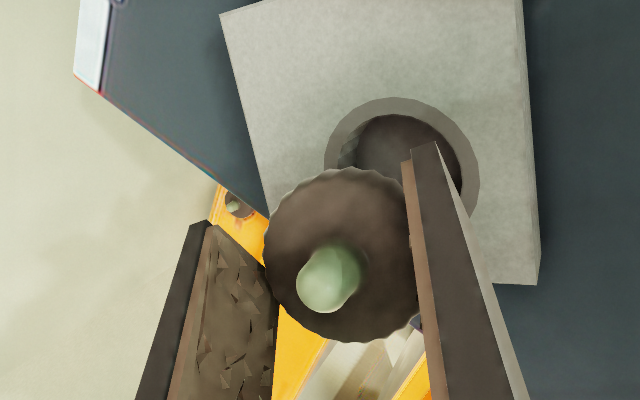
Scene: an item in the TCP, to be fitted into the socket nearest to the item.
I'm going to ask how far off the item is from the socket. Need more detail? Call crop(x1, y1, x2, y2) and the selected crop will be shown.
crop(250, 40, 590, 380)
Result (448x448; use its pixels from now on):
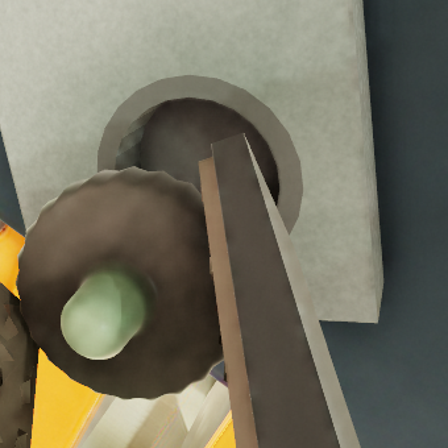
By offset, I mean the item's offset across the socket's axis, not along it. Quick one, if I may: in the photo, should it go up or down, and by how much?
Up, 3 mm
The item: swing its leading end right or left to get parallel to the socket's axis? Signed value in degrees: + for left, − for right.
-8
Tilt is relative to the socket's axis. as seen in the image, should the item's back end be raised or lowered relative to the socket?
it should be lowered.
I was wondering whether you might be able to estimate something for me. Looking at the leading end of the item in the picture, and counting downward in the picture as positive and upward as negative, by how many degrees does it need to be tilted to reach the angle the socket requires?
-11°
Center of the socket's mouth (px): (192, 182)
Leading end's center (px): (136, 275)
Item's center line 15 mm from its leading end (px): (109, 307)
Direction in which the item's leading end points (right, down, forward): [0.31, -0.20, 0.93]
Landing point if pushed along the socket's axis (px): (207, 196)
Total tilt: 14°
